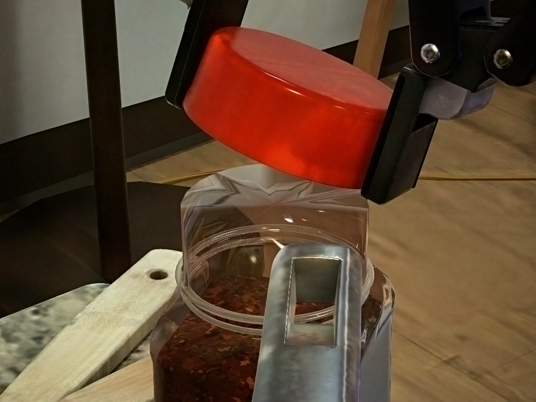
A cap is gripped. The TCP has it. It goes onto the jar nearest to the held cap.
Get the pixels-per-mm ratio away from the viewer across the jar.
1.8
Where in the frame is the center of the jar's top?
[274, 203]
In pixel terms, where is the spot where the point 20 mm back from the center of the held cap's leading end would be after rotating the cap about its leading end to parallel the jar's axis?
[281, 74]
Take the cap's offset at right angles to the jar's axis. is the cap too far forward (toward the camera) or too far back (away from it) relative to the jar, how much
too far back, 4.3 mm
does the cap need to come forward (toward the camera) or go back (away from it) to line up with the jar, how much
forward, 4.3 mm
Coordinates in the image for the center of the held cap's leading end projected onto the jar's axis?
[274, 150]
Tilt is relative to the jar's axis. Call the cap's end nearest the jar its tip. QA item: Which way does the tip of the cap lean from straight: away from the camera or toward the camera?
The tip leans 10° toward the camera.
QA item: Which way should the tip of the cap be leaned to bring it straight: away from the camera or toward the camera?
The tip should be leaned 10° away from the camera.
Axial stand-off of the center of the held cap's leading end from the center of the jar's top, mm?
16.2 mm
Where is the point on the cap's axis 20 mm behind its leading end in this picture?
[308, 74]
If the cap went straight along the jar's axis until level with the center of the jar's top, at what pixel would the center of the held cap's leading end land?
[281, 196]
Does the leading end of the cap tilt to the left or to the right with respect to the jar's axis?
left
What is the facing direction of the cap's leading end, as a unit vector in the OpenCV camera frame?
[-0.36, 0.89, 0.28]
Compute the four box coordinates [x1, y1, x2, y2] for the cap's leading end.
[182, 97, 379, 190]
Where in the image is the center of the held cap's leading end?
[281, 142]
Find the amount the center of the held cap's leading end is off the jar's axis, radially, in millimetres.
4.7 mm
